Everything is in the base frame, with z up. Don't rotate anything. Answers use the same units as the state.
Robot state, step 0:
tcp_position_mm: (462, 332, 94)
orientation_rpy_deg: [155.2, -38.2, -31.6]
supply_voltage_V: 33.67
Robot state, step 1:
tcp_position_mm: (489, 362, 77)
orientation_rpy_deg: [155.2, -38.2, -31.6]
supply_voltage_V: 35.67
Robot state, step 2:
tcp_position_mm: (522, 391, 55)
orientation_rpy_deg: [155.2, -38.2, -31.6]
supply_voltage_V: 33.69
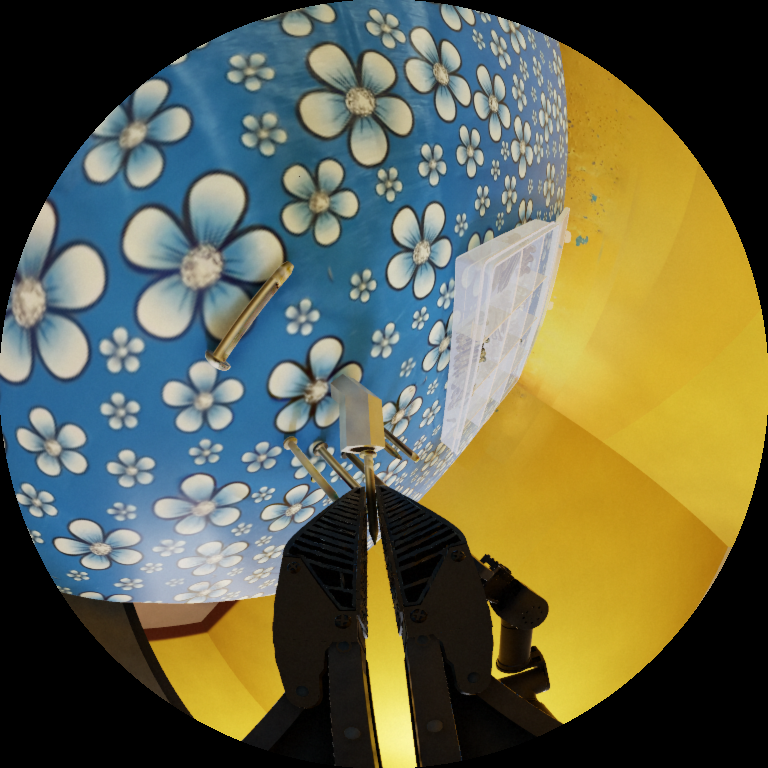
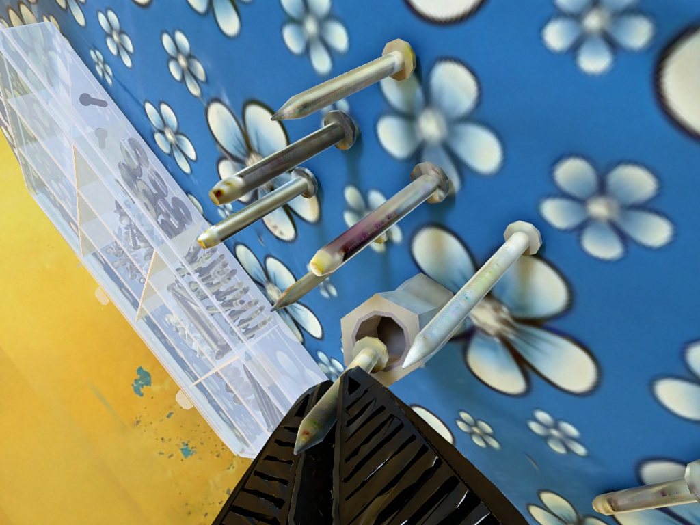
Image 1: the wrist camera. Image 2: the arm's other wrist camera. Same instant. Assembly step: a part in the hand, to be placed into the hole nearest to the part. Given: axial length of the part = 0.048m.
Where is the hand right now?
(522, 391, 55)
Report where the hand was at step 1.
(489, 362, 77)
